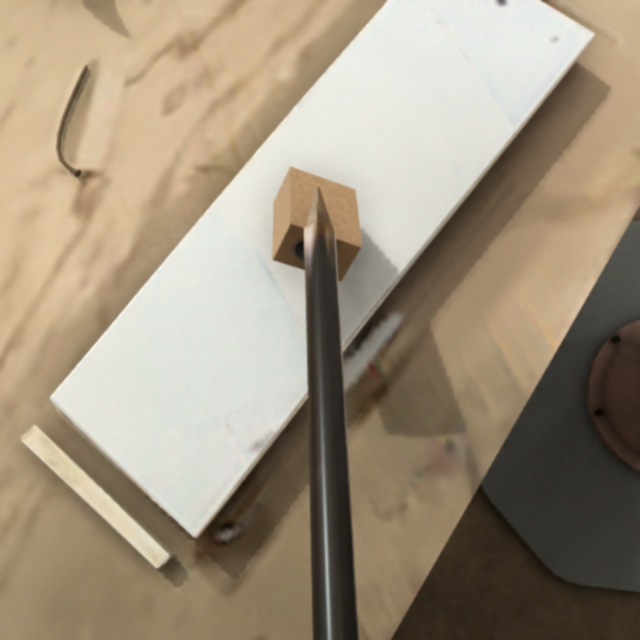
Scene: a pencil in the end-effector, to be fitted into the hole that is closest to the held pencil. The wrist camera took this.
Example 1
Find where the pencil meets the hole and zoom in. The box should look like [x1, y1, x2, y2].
[170, 40, 440, 310]
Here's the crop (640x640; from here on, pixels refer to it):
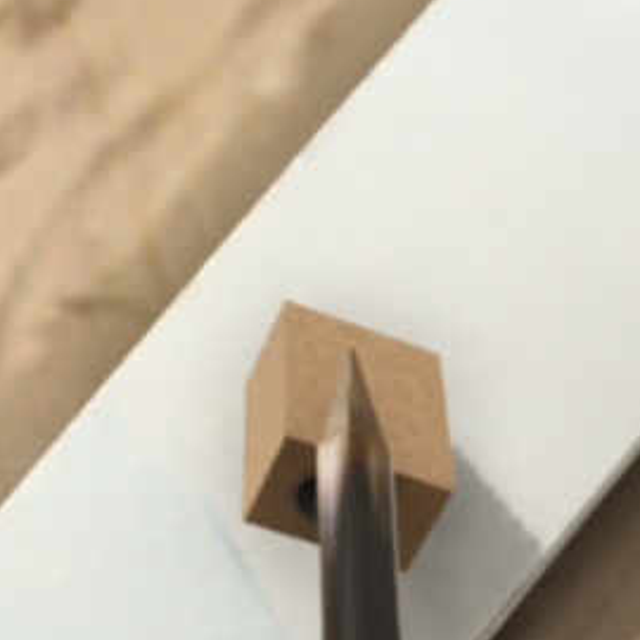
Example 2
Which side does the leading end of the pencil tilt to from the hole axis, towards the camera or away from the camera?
Towards
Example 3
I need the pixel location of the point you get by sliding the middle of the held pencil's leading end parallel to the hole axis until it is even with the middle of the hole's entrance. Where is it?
[351, 348]
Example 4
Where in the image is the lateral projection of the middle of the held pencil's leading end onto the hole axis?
[327, 500]
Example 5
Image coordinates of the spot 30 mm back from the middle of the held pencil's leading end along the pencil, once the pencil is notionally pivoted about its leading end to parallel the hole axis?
[361, 528]
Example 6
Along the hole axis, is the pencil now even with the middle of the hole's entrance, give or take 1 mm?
Yes
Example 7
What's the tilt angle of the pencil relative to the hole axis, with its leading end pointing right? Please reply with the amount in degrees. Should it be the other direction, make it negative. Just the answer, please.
1
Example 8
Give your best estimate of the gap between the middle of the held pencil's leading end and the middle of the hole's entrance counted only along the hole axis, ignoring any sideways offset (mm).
0.3 mm
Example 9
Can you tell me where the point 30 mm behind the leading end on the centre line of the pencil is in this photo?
[359, 572]
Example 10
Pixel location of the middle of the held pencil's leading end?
[351, 349]
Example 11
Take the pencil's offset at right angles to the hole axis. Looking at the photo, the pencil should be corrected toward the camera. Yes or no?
No
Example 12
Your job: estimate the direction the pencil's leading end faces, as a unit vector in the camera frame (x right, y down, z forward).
[-0.03, -0.81, 0.59]
